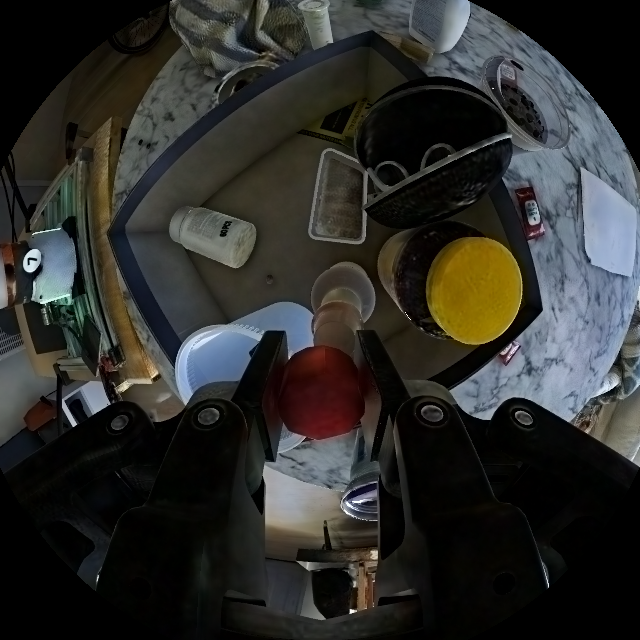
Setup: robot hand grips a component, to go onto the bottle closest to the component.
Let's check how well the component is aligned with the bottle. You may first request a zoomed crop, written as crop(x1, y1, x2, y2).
crop(230, 290, 390, 450)
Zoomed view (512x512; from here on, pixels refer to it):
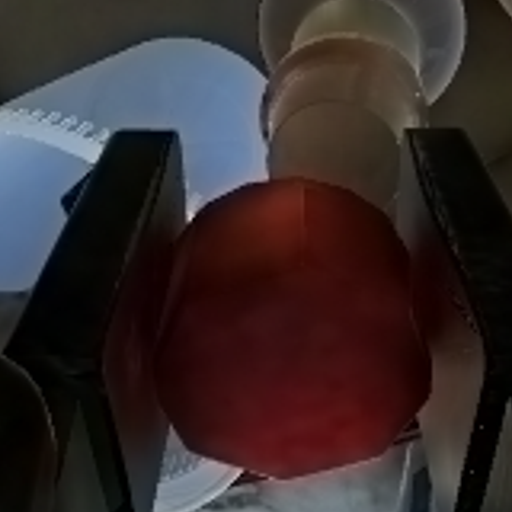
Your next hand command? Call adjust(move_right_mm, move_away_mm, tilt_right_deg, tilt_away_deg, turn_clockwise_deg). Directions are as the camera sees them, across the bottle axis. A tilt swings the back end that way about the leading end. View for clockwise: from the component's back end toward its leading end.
adjust(1.9, -2.0, -9, -3, 0)
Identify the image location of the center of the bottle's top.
[335, 166]
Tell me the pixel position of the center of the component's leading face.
[289, 287]
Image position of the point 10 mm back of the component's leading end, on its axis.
[290, 353]
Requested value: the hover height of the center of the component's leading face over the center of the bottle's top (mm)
28.3
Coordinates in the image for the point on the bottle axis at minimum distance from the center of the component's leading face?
[311, 274]
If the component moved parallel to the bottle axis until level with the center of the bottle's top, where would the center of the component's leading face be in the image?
[317, 177]
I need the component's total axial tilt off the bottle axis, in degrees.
10
